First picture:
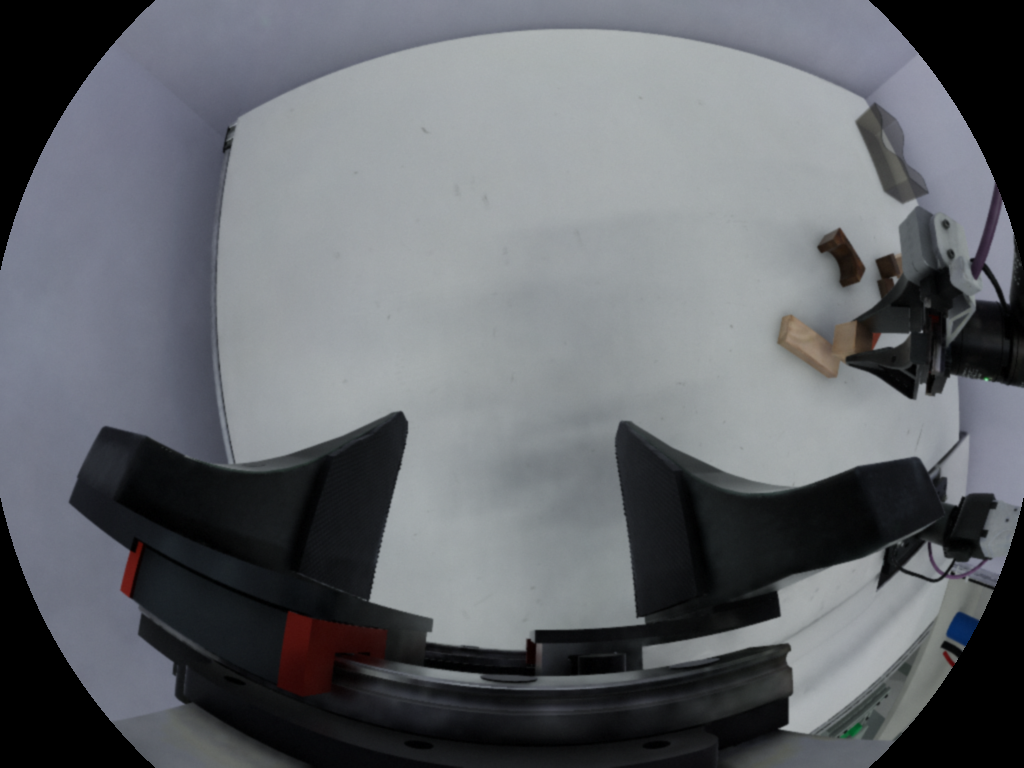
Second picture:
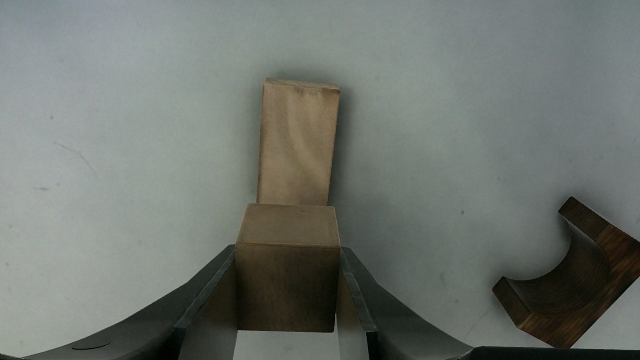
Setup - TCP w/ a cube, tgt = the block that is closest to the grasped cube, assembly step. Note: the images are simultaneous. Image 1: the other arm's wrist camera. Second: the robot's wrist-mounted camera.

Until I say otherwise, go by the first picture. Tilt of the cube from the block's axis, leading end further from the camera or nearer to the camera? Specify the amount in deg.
1° further

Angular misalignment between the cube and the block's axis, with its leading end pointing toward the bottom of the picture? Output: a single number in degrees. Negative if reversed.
0

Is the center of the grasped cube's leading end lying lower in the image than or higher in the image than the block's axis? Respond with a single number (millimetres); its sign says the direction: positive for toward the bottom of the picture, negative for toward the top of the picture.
2.7

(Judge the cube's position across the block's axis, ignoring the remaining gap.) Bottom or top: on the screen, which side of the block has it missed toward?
bottom

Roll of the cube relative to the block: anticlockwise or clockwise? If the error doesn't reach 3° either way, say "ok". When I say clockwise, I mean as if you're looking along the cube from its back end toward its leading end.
ok

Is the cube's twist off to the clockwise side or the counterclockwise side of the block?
counterclockwise

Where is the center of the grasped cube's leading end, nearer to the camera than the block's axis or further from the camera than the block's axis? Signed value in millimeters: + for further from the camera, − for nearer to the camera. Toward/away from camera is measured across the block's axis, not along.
4.3

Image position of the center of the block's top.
(816, 347)

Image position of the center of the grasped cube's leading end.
(841, 345)

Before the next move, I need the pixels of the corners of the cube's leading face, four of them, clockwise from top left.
(834, 325), (851, 337), (847, 366), (830, 354)

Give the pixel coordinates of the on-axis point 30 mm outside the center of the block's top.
(836, 343)

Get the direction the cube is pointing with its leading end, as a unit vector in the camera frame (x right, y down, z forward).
[0.01, 0.03, 1.00]

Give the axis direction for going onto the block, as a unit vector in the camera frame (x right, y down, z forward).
[0.00, 0.03, 1.00]

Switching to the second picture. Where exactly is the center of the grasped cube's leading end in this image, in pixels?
(289, 242)

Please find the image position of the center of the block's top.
(292, 193)

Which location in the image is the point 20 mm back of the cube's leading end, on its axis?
(287, 272)

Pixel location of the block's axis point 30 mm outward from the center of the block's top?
(291, 226)

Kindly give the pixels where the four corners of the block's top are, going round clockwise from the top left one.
(262, 82), (341, 89), (317, 287), (251, 282)

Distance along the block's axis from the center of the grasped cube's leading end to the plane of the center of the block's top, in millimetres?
33.0 mm

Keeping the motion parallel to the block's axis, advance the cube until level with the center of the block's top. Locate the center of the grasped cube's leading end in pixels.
(291, 204)

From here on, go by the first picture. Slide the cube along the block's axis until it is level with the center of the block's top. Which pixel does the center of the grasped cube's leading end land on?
(819, 349)

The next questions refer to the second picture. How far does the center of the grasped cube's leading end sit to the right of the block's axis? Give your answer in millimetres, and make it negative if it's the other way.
-0.4

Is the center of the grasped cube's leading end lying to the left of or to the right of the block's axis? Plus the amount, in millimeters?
0.4 mm left
